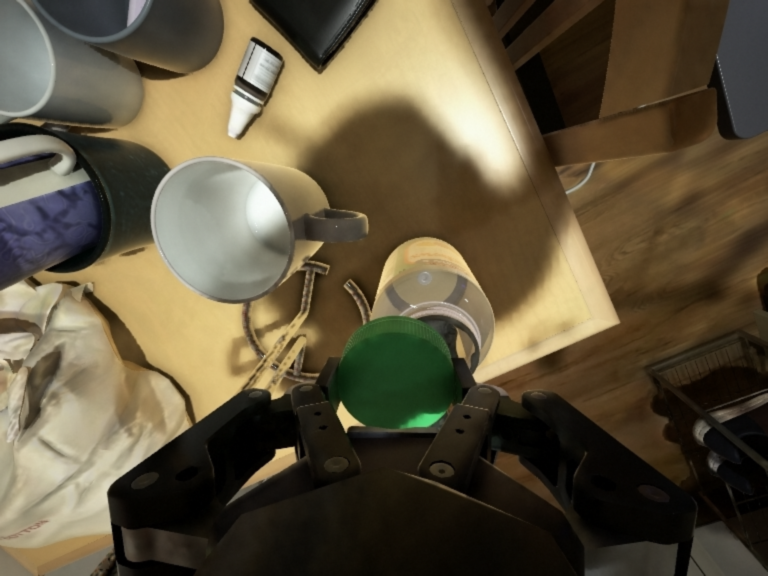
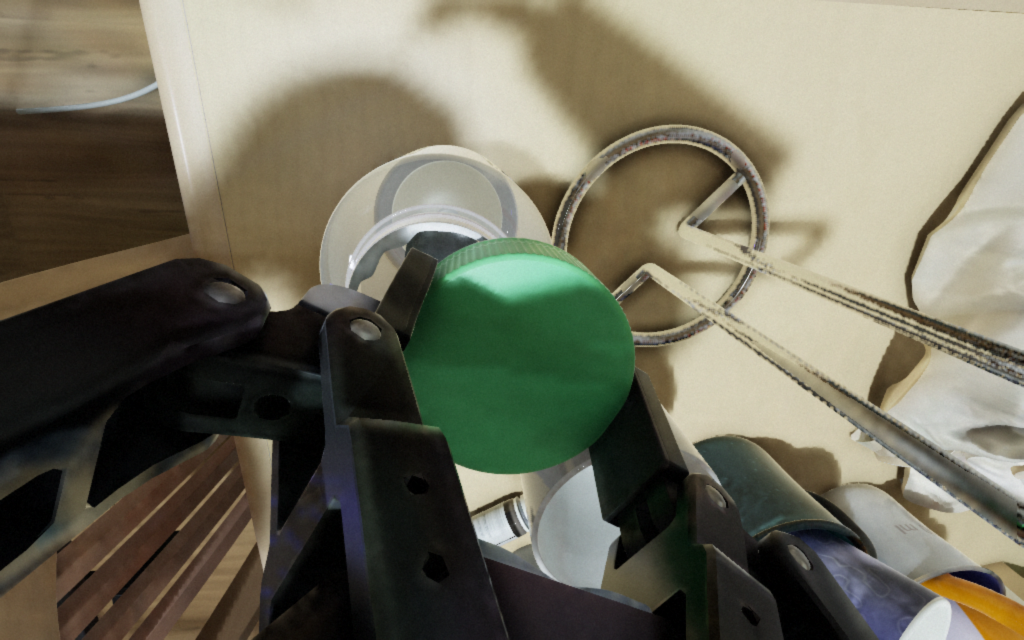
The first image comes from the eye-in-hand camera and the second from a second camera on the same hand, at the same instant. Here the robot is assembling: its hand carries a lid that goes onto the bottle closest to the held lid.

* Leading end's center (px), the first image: (396, 365)
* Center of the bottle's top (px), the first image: (434, 355)
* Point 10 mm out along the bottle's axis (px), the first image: (436, 365)
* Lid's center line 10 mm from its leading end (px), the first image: (395, 376)
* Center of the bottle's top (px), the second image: (437, 310)
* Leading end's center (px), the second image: (509, 343)
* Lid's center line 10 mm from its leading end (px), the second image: (512, 359)
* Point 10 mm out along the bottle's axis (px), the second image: (435, 323)
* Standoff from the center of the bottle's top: 6.4 mm
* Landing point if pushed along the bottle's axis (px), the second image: (507, 334)
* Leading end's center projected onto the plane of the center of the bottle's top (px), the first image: (396, 359)
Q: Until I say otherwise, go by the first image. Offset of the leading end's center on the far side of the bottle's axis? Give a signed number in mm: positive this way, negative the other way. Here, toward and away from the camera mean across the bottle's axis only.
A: 2.1
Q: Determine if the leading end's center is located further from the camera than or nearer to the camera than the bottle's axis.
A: Further
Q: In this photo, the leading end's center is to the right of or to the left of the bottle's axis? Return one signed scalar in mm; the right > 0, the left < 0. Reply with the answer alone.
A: -21.0
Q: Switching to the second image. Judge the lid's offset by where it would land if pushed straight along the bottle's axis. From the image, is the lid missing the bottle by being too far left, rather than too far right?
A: No
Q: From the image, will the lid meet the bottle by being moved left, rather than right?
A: Yes
